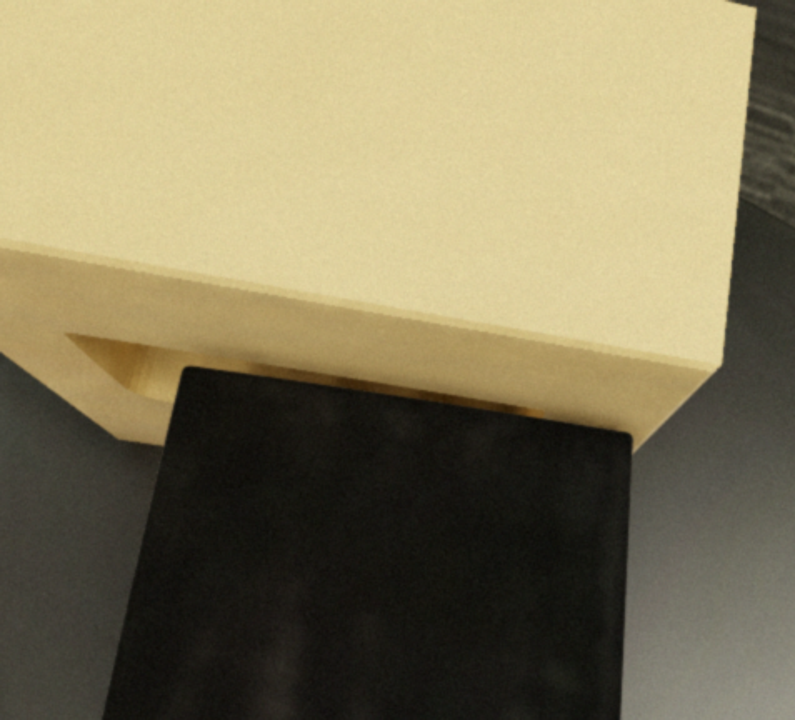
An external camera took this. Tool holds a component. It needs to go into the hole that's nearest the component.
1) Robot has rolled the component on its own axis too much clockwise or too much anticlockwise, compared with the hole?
clockwise
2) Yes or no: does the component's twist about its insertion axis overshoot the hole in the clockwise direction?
Yes
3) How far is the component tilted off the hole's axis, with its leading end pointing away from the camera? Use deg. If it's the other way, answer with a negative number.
+7
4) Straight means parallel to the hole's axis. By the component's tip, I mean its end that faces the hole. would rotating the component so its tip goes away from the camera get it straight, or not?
no
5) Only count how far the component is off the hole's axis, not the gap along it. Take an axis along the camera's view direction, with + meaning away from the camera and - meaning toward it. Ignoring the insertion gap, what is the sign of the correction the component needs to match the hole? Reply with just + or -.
+
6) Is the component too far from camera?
No
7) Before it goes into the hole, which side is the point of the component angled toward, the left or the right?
It's angled toward the left.
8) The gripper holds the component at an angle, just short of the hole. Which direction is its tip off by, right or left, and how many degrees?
Left, 2 degrees
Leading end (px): [409, 433]
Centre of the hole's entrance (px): [324, 404]
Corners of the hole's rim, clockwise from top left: [60, 330], [546, 410], [522, 459], [134, 399]
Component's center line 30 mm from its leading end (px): [376, 670]
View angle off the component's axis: 72°
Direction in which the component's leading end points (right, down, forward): [0.04, -0.92, 0.40]
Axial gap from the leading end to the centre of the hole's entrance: 3 mm
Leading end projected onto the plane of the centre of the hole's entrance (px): [413, 413]
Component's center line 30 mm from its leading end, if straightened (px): [364, 670]
